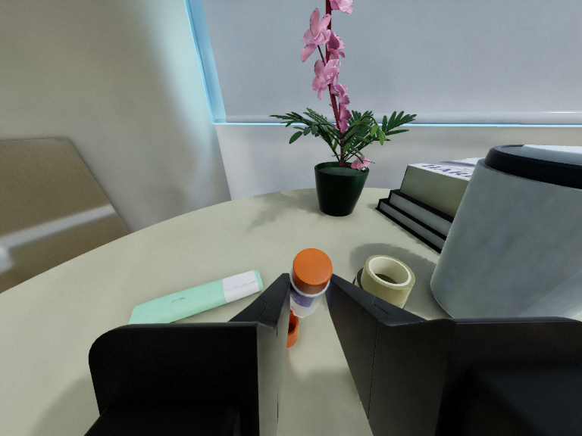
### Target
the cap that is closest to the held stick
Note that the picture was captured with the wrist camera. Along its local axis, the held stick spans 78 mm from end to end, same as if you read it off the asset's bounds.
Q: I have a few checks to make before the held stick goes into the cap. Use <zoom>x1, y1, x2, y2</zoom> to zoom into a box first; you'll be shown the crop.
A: <zoom>220, 210, 360, 350</zoom>
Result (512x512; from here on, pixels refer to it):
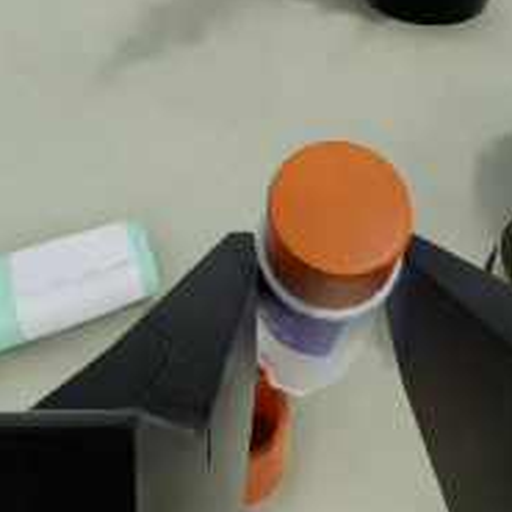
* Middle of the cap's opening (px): (238, 408)
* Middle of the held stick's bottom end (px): (296, 353)
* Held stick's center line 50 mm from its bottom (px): (319, 277)
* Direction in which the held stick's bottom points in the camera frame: [-0.03, 0.63, 0.78]
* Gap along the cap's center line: 7.9 mm
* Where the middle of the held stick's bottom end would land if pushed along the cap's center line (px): (296, 374)
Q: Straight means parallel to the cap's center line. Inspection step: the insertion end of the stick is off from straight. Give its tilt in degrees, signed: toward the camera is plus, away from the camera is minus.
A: -21°
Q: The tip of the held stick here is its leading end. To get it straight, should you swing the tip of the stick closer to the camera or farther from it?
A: closer
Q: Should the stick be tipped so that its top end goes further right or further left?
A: left
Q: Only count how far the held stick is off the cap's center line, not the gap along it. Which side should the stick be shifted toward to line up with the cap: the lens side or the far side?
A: the lens side
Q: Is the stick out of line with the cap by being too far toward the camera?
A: No
